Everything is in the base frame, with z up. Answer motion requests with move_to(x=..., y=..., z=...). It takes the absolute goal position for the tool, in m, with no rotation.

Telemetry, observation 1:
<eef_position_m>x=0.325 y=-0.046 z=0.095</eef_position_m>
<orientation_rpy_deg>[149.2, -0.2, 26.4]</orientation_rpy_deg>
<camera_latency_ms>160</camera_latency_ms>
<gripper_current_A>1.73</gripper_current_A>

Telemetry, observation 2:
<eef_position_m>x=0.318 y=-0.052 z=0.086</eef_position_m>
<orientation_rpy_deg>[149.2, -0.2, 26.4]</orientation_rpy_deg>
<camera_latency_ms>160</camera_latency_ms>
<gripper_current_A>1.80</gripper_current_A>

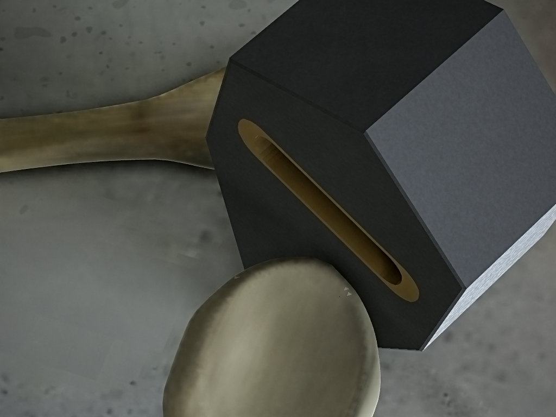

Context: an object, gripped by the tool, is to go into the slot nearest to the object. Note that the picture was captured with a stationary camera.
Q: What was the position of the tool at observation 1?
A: x=0.325 y=-0.046 z=0.095
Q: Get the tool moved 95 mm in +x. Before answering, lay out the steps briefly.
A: Now at x=0.318 y=-0.052 z=0.086
Move by x=0.095 y=0.000 z=0.000
x: 0.318 + 0.095 = 0.413
y: -0.052 + 0.000 = -0.052
z: 0.086 + 0.000 = 0.086
Final answer: move_to(x=0.413, y=-0.052, z=0.086)
